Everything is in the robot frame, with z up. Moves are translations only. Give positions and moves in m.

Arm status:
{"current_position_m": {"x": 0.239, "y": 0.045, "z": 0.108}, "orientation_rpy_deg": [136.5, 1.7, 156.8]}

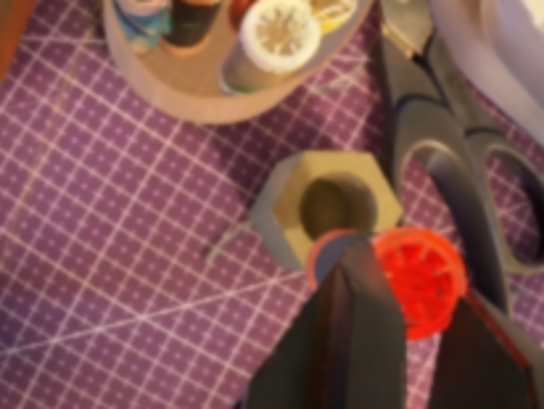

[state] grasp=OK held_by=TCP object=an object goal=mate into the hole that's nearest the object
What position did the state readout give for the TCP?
{"x": 0.239, "y": 0.045, "z": 0.108}
